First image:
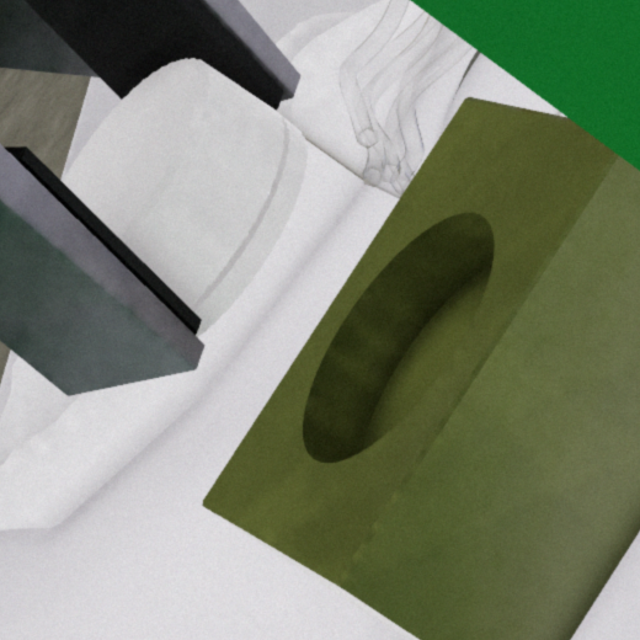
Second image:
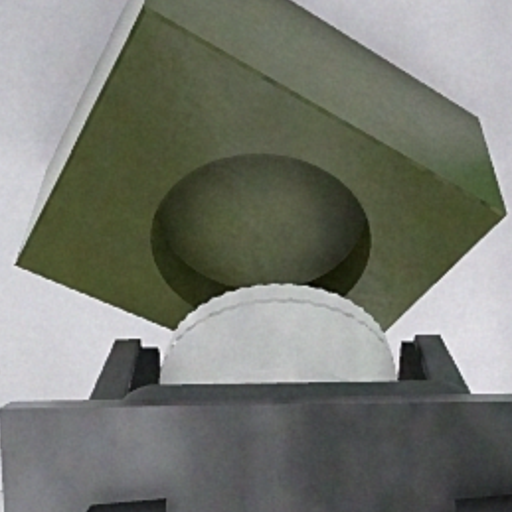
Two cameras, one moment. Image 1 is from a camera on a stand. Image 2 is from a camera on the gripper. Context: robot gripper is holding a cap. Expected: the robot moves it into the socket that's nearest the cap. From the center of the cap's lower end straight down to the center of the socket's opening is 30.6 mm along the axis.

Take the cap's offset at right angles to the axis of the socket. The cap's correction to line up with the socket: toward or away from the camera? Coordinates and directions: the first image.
Away
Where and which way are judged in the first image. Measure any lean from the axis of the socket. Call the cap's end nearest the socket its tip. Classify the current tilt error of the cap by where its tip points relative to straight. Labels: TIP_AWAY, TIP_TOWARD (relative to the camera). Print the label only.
TIP_AWAY
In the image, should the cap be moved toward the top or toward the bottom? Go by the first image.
Top
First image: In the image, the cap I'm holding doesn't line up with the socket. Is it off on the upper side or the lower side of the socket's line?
lower
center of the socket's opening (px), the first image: (396, 336)
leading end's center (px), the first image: (220, 241)
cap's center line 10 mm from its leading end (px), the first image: (164, 202)
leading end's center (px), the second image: (277, 368)
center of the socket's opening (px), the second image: (260, 248)
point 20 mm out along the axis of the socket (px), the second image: (258, 321)
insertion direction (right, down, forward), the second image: [0.01, -0.75, 0.66]
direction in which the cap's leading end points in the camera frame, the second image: [-0.01, -0.74, 0.67]
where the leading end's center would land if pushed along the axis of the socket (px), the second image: (278, 251)
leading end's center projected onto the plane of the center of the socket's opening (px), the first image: (387, 356)
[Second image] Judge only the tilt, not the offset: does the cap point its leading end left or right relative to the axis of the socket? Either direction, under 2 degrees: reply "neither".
neither
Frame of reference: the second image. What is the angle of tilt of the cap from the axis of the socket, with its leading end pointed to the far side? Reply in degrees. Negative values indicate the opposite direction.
1.0
